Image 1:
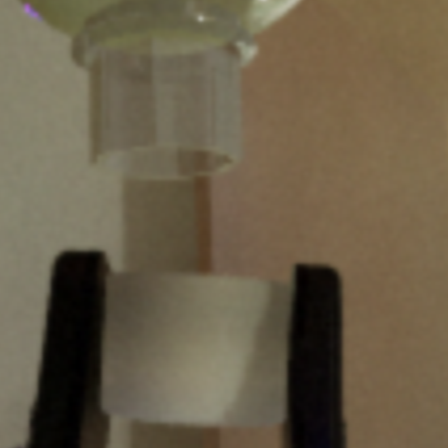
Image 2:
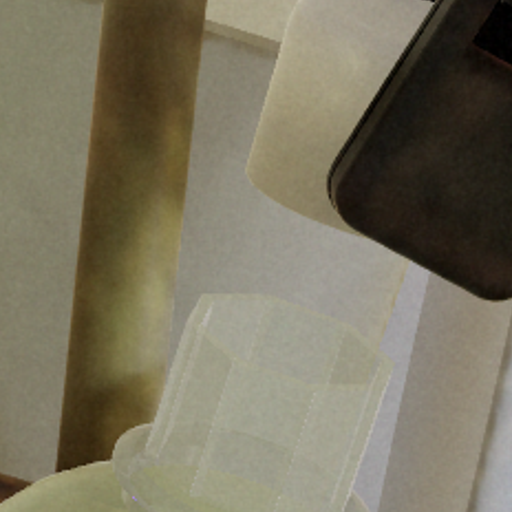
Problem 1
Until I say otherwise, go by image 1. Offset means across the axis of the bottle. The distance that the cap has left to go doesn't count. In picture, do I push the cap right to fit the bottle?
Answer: No
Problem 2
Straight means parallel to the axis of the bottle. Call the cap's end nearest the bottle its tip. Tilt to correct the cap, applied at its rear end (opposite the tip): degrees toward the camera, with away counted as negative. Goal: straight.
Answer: 2°
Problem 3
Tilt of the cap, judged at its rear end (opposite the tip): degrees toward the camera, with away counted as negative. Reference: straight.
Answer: -2°
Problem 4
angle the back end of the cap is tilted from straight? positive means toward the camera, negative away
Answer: -2°
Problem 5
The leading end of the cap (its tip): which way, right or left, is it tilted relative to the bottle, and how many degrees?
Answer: Right, 5°
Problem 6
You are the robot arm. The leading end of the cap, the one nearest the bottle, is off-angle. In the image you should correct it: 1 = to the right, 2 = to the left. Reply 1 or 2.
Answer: 2
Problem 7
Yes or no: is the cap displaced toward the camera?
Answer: Yes
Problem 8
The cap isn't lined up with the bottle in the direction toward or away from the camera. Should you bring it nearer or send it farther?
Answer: Farther
